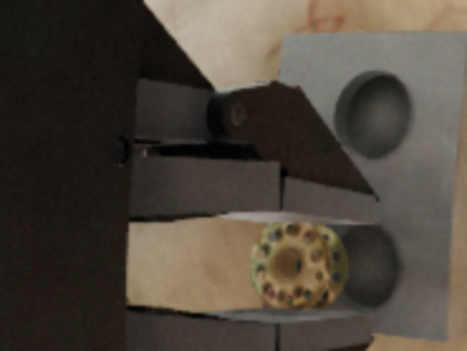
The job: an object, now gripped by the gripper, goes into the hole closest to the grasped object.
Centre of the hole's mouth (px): (361, 265)
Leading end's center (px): (308, 267)
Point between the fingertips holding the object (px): (318, 267)
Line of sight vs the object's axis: 22°
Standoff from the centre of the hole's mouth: 17 mm
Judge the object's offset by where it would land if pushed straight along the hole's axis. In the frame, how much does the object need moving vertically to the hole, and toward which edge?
1 mm, toward the bottom edge
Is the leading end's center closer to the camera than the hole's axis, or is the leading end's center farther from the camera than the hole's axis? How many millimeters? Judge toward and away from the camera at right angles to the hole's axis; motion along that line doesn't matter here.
Farther, 5 mm
